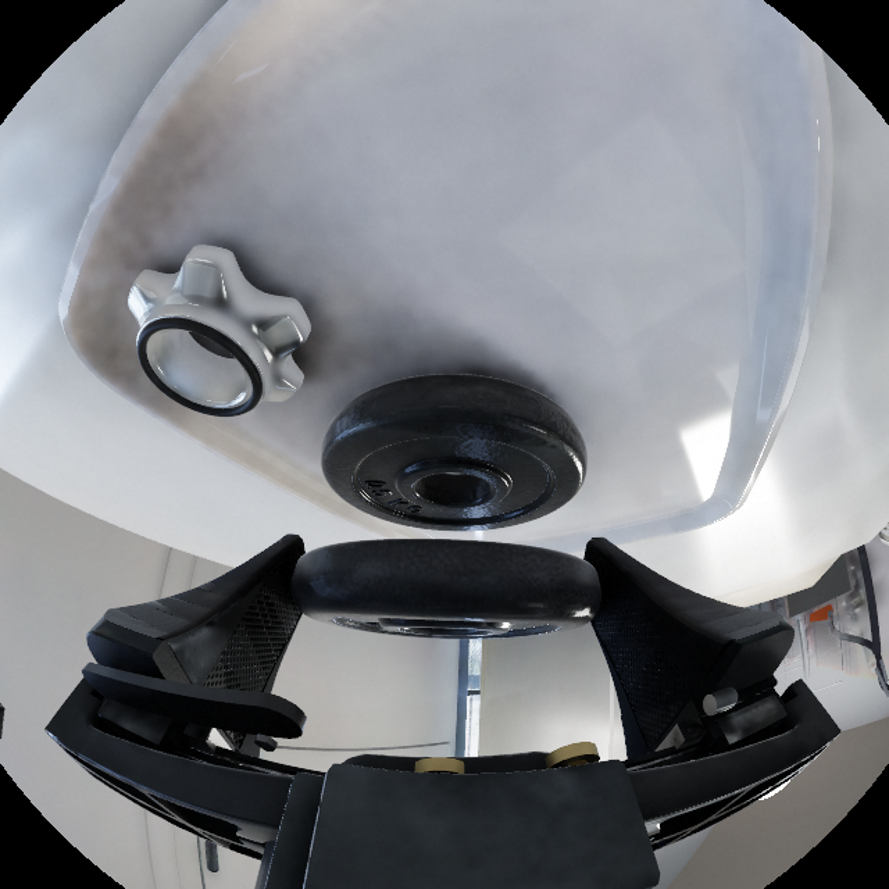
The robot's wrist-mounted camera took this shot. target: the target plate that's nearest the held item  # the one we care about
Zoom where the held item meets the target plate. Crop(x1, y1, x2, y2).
crop(100, 220, 650, 770)
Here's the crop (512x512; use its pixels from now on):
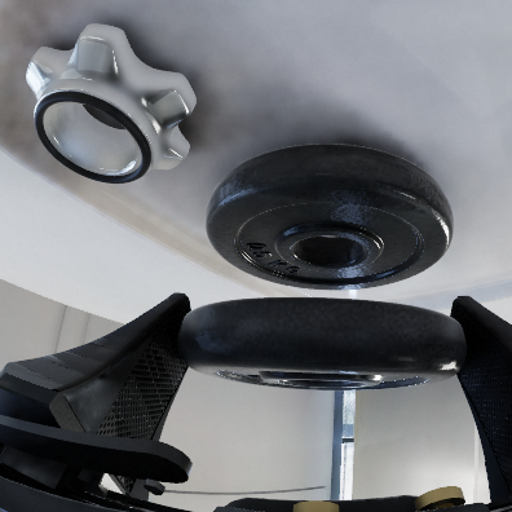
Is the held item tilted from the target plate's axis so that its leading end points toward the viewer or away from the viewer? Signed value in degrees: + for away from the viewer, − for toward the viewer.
1.5
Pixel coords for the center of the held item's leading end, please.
[322, 337]
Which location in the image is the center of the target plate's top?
[327, 255]
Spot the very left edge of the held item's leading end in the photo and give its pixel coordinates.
[192, 327]
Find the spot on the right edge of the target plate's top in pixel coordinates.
[442, 258]
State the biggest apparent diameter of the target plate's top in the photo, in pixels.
239 px
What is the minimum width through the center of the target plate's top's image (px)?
105 px
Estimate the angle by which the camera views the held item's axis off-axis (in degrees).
78.2°
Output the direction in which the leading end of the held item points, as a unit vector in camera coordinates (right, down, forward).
[0.04, -0.84, 0.54]
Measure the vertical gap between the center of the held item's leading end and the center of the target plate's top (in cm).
3.10 cm
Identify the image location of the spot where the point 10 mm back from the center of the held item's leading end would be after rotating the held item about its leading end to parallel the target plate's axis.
[321, 366]
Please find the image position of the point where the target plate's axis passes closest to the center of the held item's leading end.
[323, 337]
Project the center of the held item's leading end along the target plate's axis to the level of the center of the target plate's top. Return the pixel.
[326, 254]
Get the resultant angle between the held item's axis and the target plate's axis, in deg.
1.5°
